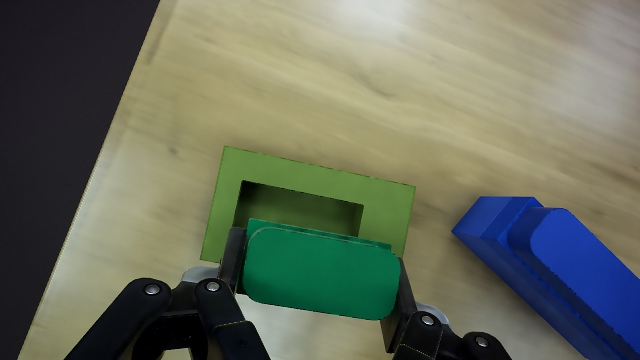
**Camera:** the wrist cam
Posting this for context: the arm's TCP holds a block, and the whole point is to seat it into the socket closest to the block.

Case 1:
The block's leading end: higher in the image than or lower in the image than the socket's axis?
Lower
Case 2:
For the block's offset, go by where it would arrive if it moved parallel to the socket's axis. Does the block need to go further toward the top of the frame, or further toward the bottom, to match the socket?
Further toward the top
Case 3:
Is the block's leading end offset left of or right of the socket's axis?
Right
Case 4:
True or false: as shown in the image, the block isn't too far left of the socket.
True
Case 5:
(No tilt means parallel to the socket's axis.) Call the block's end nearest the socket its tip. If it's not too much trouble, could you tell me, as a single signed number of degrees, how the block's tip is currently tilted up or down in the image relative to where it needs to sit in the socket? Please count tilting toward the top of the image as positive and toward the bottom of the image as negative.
-2°
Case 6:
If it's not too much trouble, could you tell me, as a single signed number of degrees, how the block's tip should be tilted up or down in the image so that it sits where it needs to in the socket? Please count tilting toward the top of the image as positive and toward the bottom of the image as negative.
+2°
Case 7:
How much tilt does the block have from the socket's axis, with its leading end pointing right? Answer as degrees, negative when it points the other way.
-1
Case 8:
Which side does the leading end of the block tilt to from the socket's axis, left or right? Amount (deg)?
1 degree left
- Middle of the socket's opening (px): (297, 224)
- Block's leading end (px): (305, 259)
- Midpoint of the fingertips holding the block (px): (314, 255)
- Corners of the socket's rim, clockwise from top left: (241, 179), (364, 204), (351, 268), (227, 244)
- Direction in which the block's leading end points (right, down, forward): [-0.15, 0.07, 0.99]
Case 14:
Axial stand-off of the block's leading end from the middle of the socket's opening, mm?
Hard to tell from nearly end-on: roughly 0 to 20 mm. A side view would help.
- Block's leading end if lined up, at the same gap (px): (298, 225)
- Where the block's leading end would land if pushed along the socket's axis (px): (303, 257)
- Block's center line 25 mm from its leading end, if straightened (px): (310, 266)
